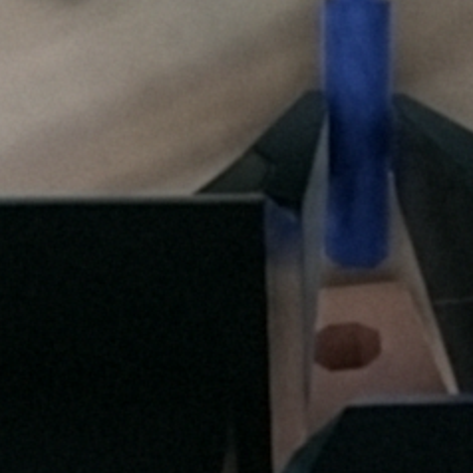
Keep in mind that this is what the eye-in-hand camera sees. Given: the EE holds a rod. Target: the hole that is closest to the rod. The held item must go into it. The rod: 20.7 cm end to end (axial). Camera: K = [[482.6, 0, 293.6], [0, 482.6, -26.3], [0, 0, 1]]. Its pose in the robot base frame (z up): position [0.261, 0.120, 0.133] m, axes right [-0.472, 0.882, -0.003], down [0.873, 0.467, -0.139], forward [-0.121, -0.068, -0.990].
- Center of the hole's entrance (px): (344, 344)
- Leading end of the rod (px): (355, 248)
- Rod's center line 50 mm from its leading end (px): (356, 21)
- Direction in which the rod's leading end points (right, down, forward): [0.01, 1.00, 0.06]

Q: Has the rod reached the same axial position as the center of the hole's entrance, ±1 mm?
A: No
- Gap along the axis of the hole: 17.0 mm
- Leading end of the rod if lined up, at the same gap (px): (334, 257)
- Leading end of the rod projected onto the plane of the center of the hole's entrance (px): (365, 333)

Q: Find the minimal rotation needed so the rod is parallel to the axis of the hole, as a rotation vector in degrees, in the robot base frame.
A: [7, -10, 6]

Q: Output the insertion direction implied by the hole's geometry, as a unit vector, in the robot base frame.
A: [0.82, 0.57, 0.00]

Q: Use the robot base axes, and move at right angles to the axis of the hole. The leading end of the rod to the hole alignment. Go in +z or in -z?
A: +z

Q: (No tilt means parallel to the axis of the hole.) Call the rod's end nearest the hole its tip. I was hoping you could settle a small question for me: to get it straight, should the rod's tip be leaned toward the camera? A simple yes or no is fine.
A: Yes

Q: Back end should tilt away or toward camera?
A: away

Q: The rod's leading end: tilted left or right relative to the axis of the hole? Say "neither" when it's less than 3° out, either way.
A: Left

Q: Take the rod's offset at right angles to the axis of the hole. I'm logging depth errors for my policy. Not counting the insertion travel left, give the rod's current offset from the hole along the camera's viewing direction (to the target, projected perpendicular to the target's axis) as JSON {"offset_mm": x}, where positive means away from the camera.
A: {"offset_mm": 3.3}

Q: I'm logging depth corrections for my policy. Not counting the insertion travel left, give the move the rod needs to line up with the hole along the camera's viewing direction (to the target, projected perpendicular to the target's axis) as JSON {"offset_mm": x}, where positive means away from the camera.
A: {"offset_mm": -3.3}
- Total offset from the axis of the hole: 5.8 mm
